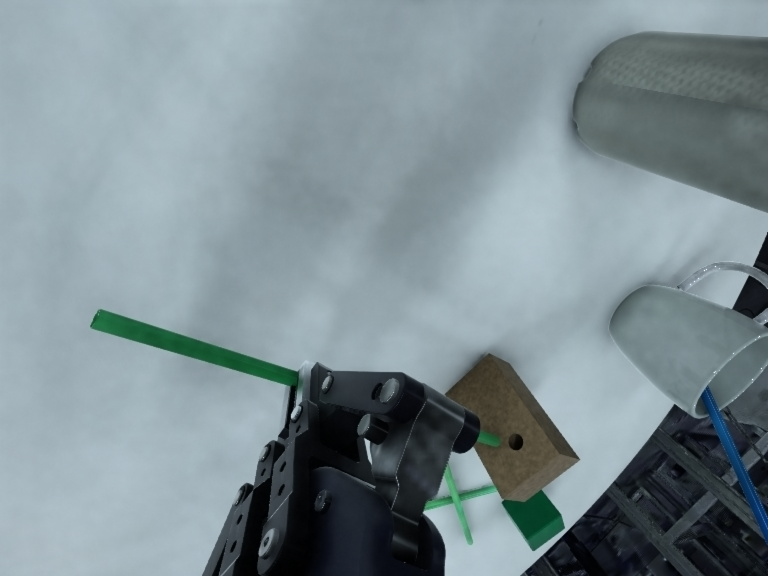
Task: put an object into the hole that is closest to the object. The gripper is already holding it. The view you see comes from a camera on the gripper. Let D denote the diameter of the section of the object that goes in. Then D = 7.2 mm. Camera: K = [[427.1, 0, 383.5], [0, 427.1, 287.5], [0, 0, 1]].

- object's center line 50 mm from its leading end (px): (452, 428)
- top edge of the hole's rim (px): (517, 433)

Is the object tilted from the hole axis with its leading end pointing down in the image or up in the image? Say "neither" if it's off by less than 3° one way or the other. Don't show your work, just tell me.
neither
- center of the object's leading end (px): (495, 441)

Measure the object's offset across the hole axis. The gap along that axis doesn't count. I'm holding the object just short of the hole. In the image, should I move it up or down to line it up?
up

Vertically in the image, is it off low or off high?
Low
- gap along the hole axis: 9.9 mm

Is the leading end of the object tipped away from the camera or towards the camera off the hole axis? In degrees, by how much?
towards, 1°
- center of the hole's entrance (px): (515, 441)
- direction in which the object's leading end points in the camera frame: [0.70, 0.38, 0.60]
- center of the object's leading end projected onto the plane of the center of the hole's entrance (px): (503, 443)
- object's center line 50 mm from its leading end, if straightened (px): (453, 429)

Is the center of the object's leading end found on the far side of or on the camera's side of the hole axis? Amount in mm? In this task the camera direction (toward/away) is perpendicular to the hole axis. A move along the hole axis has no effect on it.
far side, 9.3 mm

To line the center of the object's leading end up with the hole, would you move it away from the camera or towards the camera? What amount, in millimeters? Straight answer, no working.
towards, 9.3 mm
